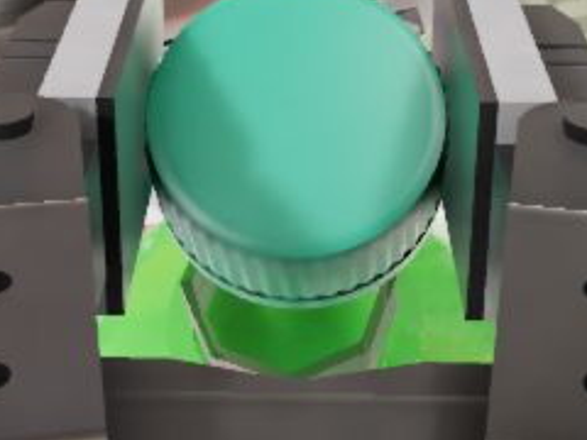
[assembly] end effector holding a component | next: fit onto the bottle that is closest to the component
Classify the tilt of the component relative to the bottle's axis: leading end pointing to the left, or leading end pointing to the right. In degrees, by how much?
0°
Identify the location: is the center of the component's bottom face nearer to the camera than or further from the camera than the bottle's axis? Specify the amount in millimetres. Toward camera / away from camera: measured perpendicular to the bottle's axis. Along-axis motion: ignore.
4.0 mm further
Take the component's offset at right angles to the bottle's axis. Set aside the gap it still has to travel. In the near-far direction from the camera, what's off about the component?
It's too far from the camera.
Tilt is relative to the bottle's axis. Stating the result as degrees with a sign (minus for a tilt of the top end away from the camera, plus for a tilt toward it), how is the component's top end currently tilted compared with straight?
+6°
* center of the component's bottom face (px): x=299, y=166
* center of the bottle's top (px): x=288, y=277
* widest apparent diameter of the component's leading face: 288 px
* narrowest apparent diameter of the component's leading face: 271 px
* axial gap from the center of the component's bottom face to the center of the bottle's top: 21.2 mm
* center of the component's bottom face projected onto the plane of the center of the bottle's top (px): x=306, y=244
